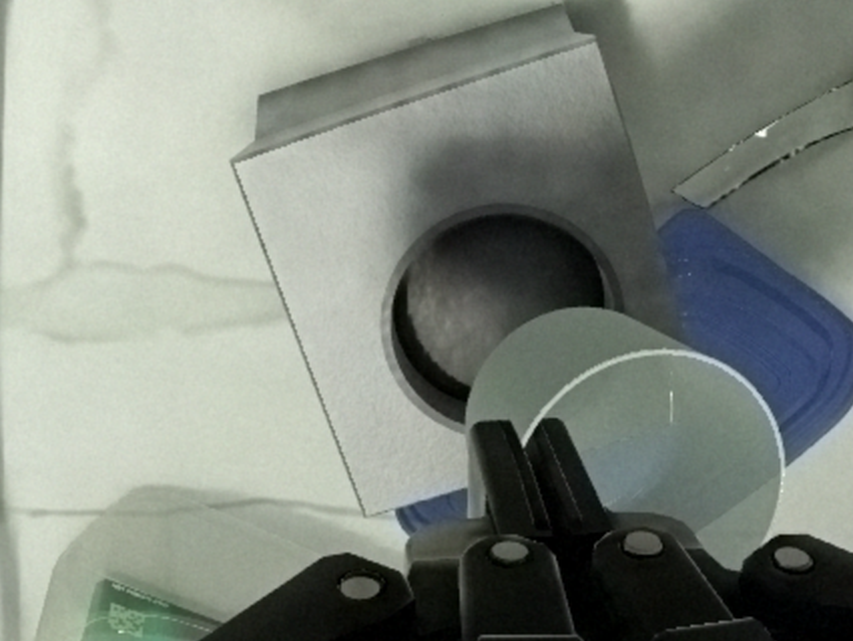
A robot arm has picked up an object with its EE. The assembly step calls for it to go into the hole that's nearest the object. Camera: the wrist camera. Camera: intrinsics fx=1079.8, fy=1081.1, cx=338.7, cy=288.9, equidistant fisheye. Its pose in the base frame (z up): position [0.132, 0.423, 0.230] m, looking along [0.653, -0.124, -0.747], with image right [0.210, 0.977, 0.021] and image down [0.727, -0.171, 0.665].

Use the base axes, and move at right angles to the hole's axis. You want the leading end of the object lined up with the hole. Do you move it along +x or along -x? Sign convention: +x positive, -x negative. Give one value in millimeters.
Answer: -15

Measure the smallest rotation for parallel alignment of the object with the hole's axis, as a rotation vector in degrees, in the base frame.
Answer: [7, 5, 4]

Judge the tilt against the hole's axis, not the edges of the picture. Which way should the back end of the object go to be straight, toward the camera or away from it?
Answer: Away from the camera, by 3°.

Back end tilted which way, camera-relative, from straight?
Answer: Toward the camera.

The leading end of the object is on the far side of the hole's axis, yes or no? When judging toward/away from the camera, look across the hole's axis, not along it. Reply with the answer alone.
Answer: Yes

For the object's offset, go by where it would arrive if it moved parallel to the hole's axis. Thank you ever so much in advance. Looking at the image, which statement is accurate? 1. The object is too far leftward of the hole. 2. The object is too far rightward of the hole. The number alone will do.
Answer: 2

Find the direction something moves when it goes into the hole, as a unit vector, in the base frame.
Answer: [0.46, 0.00, -0.89]

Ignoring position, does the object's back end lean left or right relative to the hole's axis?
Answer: Right

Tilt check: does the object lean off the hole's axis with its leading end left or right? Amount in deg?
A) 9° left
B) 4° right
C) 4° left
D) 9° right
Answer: A

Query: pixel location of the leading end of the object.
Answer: (574,417)

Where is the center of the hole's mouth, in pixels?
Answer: (503,325)

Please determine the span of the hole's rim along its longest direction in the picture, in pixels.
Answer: 225 px

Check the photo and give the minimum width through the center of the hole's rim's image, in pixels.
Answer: 215 px

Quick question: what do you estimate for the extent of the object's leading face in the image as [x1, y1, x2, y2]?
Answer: [464, 307, 678, 521]

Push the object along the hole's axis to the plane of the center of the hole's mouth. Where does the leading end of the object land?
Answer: (566,392)
